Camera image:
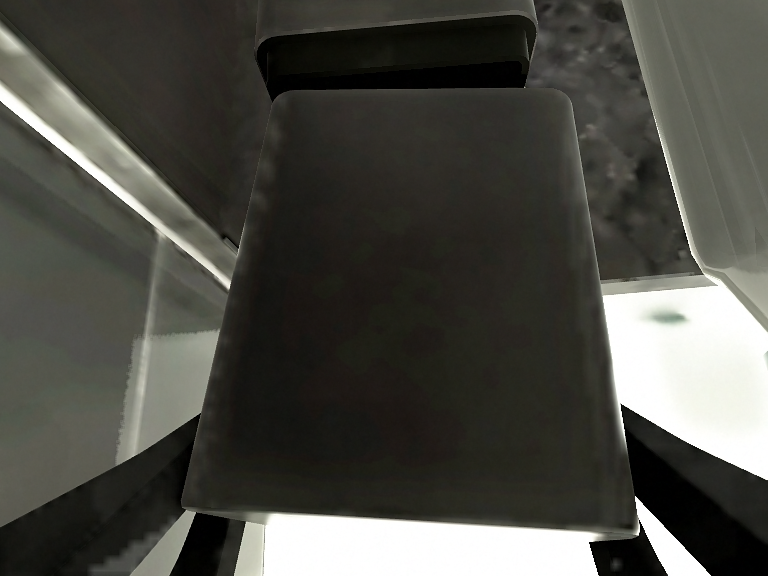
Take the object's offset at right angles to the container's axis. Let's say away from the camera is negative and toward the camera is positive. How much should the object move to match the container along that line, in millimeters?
+1.4 mm

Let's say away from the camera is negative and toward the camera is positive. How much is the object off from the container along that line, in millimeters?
-1.4 mm

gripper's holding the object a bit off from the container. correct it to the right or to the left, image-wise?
to the left

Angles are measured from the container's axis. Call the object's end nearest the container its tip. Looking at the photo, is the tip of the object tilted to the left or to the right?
To the right.

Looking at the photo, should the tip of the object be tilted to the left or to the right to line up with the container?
To the left.

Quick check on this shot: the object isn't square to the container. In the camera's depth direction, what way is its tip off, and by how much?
Away from the camera, 6°

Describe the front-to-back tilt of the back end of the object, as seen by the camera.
Leaning toward the camera
